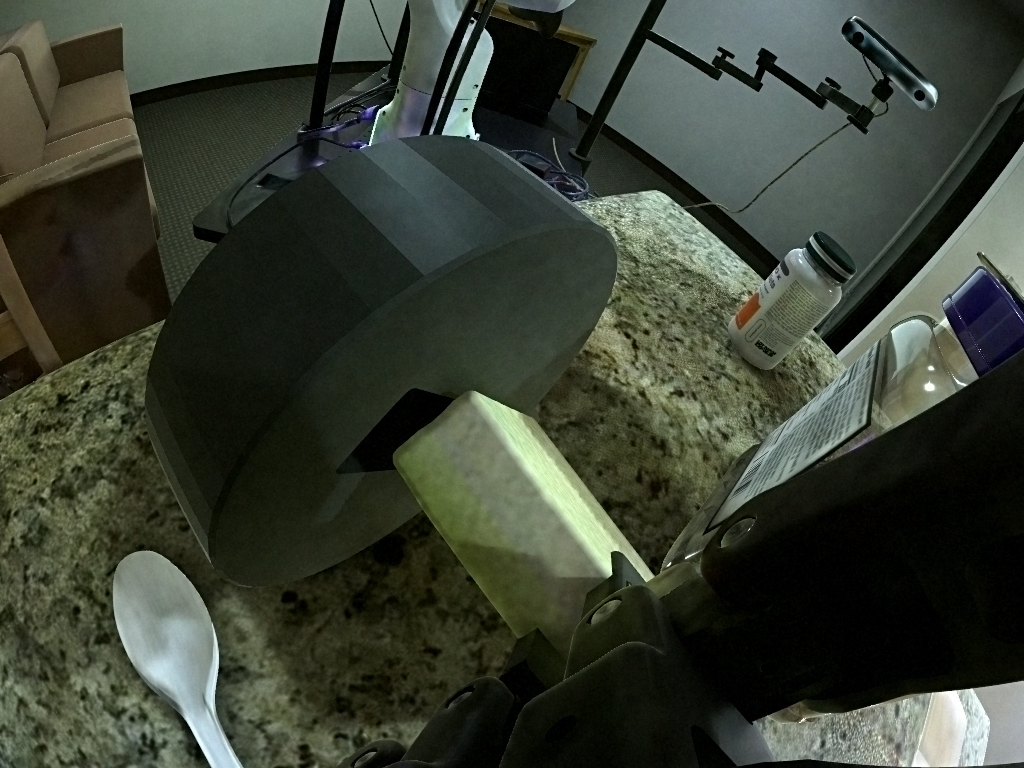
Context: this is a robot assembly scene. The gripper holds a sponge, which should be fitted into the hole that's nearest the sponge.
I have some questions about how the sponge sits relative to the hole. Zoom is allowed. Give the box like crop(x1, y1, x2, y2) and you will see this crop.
crop(140, 250, 650, 760)
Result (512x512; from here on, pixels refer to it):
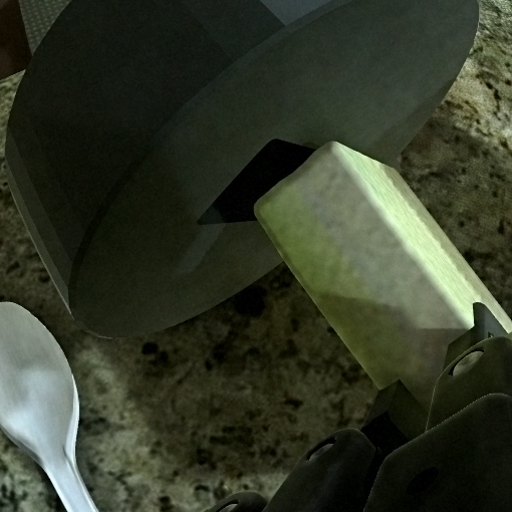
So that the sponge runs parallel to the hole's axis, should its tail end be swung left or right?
Right
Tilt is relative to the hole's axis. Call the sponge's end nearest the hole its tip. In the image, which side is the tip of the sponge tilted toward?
Right
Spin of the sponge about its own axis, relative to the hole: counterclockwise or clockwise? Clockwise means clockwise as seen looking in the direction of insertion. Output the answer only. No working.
Clockwise
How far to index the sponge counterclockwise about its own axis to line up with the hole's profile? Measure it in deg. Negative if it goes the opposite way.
2
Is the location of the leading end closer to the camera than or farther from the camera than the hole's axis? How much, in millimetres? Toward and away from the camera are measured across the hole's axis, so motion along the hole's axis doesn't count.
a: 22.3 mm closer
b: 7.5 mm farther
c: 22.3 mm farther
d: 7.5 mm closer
b
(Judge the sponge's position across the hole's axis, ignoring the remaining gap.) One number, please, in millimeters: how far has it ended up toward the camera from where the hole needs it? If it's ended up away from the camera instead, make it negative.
-7.5 mm
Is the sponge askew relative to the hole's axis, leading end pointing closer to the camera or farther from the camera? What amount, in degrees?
1° closer
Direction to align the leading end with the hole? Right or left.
Left
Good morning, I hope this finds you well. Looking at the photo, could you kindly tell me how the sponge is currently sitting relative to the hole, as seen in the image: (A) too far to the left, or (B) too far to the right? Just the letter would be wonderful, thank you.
B
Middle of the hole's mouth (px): (304, 187)
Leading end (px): (337, 180)
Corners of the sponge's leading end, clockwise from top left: (245, 203), (329, 135), (393, 165), (342, 205)
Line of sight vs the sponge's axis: 77°
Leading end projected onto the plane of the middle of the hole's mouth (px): (331, 173)
